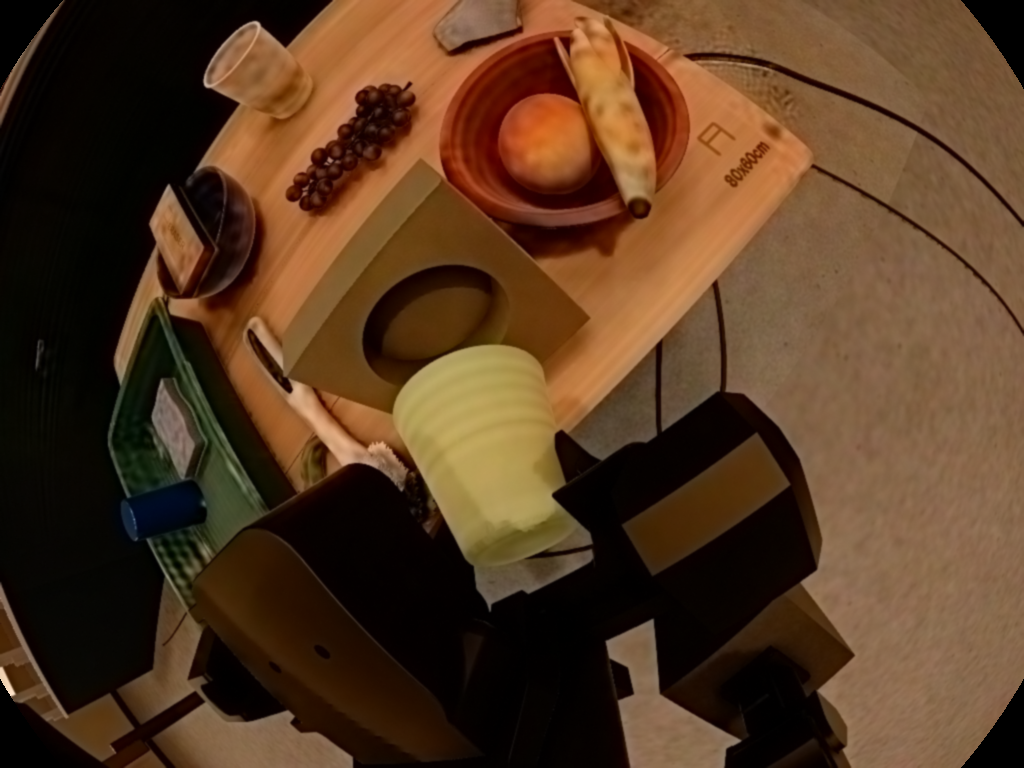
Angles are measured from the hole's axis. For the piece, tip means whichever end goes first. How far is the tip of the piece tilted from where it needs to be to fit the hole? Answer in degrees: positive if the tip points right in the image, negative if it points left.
+5°
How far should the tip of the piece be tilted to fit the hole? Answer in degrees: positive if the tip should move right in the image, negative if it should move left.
-5°
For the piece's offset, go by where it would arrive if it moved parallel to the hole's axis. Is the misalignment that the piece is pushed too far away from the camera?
Yes
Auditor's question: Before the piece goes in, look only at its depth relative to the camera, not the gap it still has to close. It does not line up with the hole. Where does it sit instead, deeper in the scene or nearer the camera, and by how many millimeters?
Deeper in the scene, 20.6 mm
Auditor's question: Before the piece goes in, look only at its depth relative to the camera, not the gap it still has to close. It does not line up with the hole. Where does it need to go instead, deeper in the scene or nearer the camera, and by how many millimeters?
Nearer the camera, 20.6 mm
